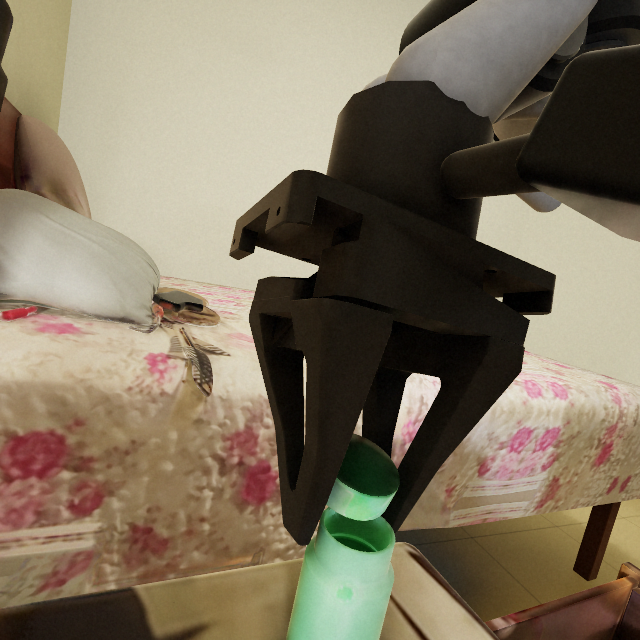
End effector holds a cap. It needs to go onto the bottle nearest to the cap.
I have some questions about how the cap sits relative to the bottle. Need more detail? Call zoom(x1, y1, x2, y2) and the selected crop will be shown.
zoom(270, 420, 450, 600)
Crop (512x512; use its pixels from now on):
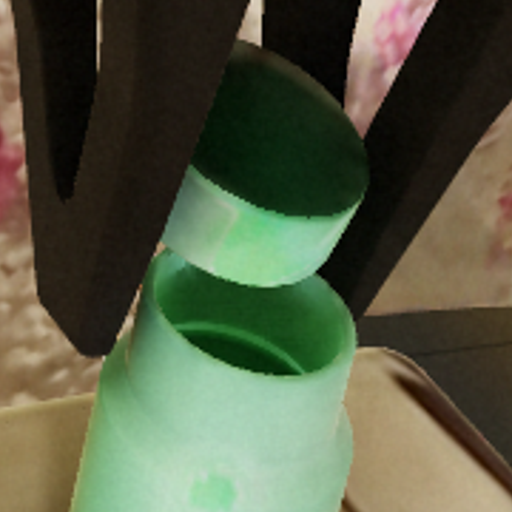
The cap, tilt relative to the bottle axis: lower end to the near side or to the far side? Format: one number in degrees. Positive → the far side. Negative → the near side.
10
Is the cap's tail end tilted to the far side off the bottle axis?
No
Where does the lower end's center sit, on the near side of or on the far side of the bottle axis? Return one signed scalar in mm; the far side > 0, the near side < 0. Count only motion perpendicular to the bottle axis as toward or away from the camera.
8
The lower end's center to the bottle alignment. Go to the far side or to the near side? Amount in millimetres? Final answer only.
Near side, 8 mm
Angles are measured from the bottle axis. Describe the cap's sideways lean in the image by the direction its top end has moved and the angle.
Right, 13°
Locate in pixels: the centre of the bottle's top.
[249, 301]
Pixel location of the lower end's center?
[219, 183]
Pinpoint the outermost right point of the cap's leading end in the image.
[331, 241]
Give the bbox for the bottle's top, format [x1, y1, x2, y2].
[142, 233, 358, 383]
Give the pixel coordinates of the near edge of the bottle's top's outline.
[236, 374]
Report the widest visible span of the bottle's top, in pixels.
227 px
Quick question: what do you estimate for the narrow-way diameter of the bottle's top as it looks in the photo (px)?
132 px
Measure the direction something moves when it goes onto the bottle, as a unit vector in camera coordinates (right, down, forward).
[-0.20, 0.97, 0.13]
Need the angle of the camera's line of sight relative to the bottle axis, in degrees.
57°
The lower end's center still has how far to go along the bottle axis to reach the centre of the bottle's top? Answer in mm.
8 mm
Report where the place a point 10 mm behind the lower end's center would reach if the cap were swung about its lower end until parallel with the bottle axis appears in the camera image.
[237, 106]
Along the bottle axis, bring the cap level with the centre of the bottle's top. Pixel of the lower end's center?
[205, 245]
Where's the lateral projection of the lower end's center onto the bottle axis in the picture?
[264, 235]
